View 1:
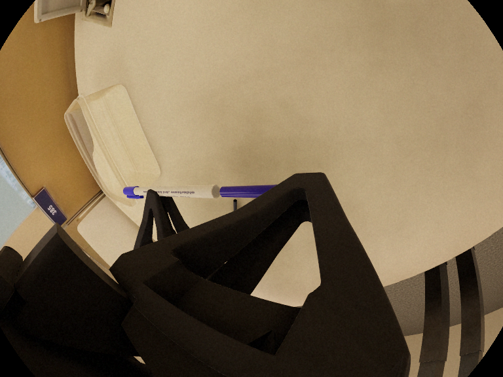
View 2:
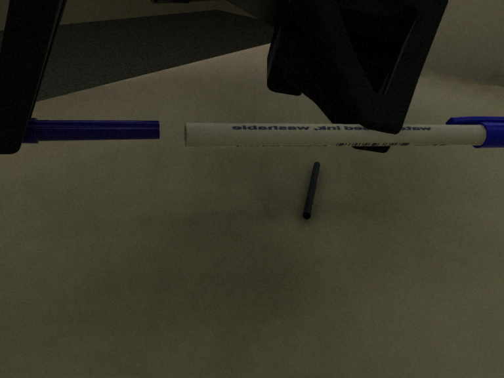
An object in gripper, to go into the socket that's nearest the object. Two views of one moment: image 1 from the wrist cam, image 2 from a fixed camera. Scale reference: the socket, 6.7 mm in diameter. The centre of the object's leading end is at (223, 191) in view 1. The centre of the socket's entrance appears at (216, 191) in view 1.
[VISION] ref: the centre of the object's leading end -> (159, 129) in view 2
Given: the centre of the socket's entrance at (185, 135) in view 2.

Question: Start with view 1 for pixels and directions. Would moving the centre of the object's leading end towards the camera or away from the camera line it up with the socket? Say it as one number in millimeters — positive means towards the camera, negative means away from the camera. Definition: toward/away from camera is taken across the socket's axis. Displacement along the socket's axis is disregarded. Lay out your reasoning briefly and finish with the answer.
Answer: View 1: leading end at (223, 191), socket at (216, 191)
View 2: leading end at (159, 129), socket at (185, 135)
Let g be the gap along the axis, d the offset away from view 1's camera, and s the offset downward in view 1
s ≈ 0.1 mm
In view 1 it looks 4.0 mm out along the axis: 0.72 g + 0.7 d = 4.0
In view 2 it looks 8.5 mm out along the axis: 0.99 g + 0.1 d + 0.06 s = 8.5
Solving: g = 8.9 mm, d = -3.5 mm
So: -3.5
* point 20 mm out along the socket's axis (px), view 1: (243, 191)
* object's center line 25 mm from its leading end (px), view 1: (262, 191)
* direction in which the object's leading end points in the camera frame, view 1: [-0.83, 0.02, 0.55]
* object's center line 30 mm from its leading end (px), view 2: (59, 130)
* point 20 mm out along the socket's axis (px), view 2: (123, 135)
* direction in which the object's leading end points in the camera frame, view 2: [0.97, -0.04, 0.26]
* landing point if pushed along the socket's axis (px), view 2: (186, 129)
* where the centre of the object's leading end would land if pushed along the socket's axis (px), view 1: (212, 191)

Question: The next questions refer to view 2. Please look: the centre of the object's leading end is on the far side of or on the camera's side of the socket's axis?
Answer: camera's side
